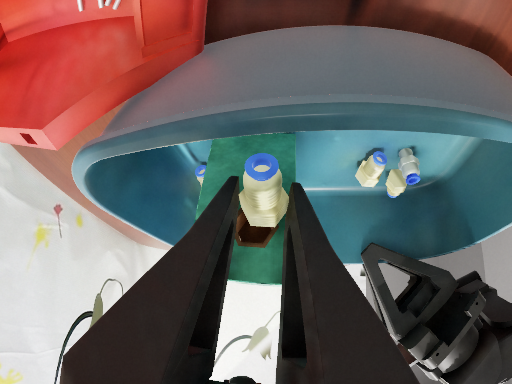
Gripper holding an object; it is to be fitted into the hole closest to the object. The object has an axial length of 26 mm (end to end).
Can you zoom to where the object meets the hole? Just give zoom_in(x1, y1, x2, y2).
zoom_in(200, 110, 330, 240)
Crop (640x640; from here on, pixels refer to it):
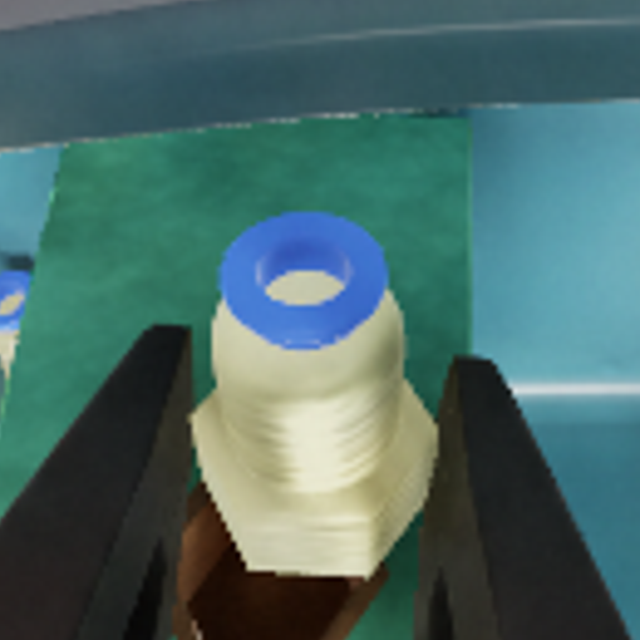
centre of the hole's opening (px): (264, 566)
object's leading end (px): (317, 488)
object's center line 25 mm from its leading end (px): (303, 276)
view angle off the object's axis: 33 deg
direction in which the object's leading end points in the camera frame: [0.07, 0.60, 0.80]
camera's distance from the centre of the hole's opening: 10.9 cm
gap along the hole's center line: 20.2 mm
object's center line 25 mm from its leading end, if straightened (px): (302, 332)
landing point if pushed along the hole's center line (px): (324, 566)
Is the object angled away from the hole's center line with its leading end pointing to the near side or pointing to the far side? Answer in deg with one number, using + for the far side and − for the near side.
-10
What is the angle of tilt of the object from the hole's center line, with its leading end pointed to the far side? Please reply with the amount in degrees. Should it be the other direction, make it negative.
-10
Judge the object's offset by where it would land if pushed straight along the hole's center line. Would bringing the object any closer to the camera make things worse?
Yes
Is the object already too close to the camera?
Yes
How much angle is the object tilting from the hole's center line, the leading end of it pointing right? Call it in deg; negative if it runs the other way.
-2
